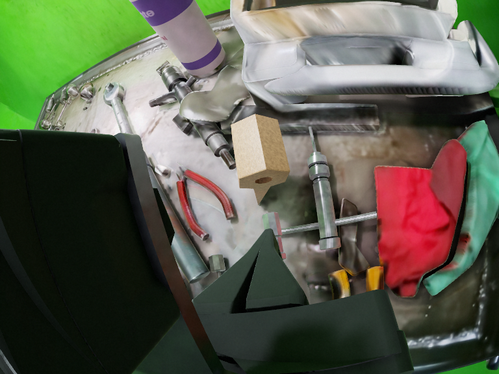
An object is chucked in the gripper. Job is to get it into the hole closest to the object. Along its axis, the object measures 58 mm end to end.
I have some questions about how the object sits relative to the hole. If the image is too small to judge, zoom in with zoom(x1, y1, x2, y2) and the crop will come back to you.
zoom(220, 160, 320, 260)
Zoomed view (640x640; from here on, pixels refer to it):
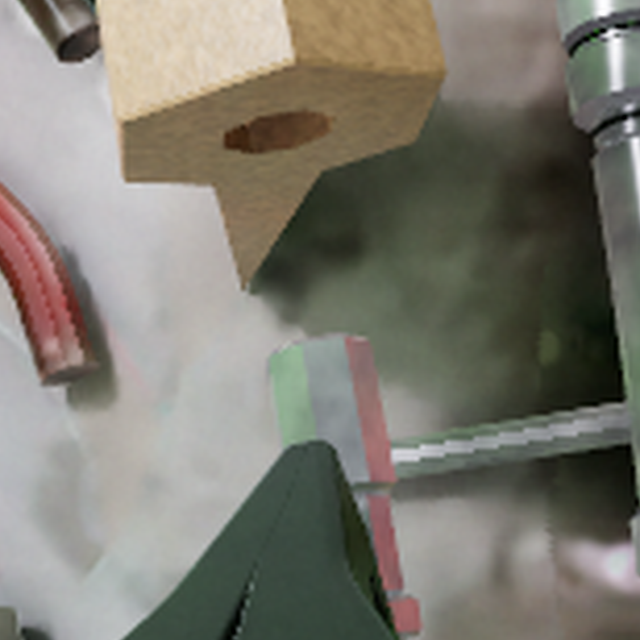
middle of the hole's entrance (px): [278, 132]
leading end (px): [316, 348]
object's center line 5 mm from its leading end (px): [324, 391]
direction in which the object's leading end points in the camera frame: [-0.14, -0.91, 0.38]
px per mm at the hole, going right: 8.8
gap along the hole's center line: 24 mm
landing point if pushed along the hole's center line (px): [279, 143]

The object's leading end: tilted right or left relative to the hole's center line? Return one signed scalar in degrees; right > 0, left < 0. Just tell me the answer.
0

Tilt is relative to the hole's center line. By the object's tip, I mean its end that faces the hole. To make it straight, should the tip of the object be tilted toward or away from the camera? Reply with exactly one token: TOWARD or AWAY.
TOWARD

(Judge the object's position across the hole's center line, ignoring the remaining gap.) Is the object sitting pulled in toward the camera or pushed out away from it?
Pushed out away from the camera, 4 mm.

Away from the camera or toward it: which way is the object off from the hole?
away
